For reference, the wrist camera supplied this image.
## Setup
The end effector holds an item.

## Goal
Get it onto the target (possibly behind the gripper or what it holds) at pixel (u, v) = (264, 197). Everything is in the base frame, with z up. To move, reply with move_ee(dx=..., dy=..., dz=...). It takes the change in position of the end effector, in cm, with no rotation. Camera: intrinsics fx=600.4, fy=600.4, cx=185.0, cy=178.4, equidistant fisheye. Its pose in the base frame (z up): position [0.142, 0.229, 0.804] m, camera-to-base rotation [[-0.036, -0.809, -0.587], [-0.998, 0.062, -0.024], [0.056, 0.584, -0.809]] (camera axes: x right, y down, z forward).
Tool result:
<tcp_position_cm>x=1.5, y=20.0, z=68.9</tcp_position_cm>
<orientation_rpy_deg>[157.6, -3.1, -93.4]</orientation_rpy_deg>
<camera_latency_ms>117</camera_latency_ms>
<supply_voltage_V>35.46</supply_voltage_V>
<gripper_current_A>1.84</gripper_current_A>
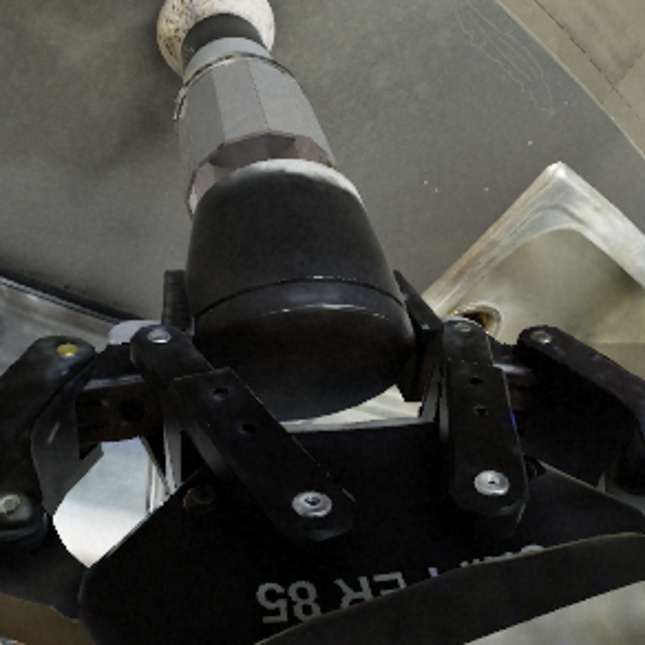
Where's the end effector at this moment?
x=1.5, y=20.0, z=68.9

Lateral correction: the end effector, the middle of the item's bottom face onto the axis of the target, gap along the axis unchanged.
move_ee(dx=-0.1, dy=0.2, dz=0.0)
